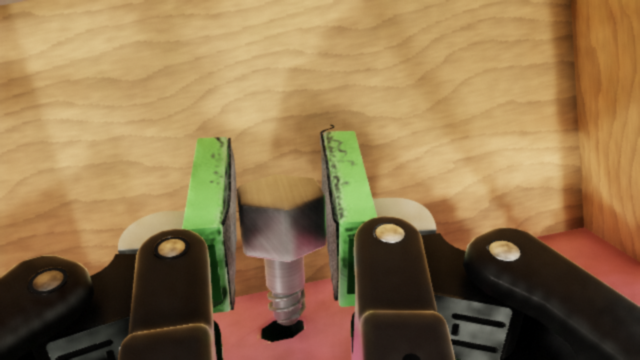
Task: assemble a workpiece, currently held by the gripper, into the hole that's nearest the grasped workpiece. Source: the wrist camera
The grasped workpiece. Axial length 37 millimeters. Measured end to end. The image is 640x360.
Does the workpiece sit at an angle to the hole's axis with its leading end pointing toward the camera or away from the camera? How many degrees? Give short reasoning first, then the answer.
If it were straight, the workpiece would be seen about 62° from end-on
It's seen about 55° from end-on
Its back end leans 62 - 55 = 7° toward the camera, so its leading end points away from the camera
Answer: 7° away
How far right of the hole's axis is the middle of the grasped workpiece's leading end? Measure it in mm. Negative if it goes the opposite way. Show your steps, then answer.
Leading end at (287, 320), hole at (281, 327)
Gap along the axis ≈ 1.9 mm
Pushed straight in, it lands at (289, 326)
Its miss has a component of 7.2 px right
Scale that way ≈ 3.83 px/mm
Offset = 7.2 / 3.83 = 1.9 mm
Answer: 1.9
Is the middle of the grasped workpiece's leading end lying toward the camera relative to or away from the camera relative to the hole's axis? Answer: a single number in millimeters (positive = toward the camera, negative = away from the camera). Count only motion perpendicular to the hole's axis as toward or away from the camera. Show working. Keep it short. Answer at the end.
Leading end at (287, 320), hole at (281, 327)
Gap along the axis ≈ 1.9 mm
Pushed straight in, it lands at (289, 326)
Its miss has a component of 1.2 px toward the camera
Scale that way ≈ 1.89 px/mm
Offset = 1.2 / 1.89 = 0.6 mm
Answer: 0.6
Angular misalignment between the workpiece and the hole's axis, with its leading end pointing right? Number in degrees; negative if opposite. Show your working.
Leading end at (287, 320)
30 mm back along its center line: (281, 215)
If it were straight, that would be at (264, 213)
The difference has a component of 15.7 px right
At about 4.1 px/mm, that's 15.7 / 4.1 = 3.8 mm
Its back end leans asin(3.8 / 30) = 7° that way, so its leading end points left
Answer: -7
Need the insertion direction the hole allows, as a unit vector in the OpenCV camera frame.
[0.18, 0.95, 0.26]
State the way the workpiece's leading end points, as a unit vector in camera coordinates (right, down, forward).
[0.03, 0.93, 0.36]
